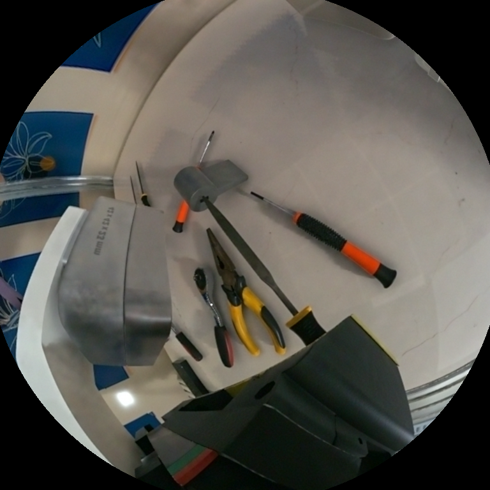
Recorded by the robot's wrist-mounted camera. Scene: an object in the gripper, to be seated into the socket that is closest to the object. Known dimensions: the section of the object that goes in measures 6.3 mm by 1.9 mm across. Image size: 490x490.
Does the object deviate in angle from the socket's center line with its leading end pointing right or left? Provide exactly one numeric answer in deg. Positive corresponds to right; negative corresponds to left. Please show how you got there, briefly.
Leading end at [202, 196]
50 mm back along its center line: [234, 236]
If it were straight, that would be at [238, 238]
The difference has a component of 2.1 px left
At about 1.42 px/mm, that's 2.1 / 1.42 = 1.5 mm
Its tail end leans asin(1.5 / 50) = 2° that way, so its leading end points right
Final answer: 2
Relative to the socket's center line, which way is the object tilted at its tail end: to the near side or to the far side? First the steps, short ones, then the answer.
Leading end at [202, 196]
50 mm back along its center line: [234, 236]
If it were straight, that would be at [238, 238]
The difference has a component of 3.2 px to the near side
At about 0.54 px/mm, that's 3.2 / 0.54 = 5.9 mm
Its tail end leans asin(5.9 / 50) = 7° that way, so its leading end points to the far side
Final answer: Near side
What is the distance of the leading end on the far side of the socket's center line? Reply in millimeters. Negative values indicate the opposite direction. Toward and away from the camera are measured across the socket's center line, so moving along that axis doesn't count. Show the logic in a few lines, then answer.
Leading end at [202, 196], socket at [204, 199]
Gap along the axis ≈ 4.0 mm
Pushed straight in, it lands at [200, 193]
Its miss has a component of 6.9 px to the near side
Scale that way ≈ 0.71 px/mm
Offset = 6.9 / 0.71 = 9.7 mm
Final answer: -9.7
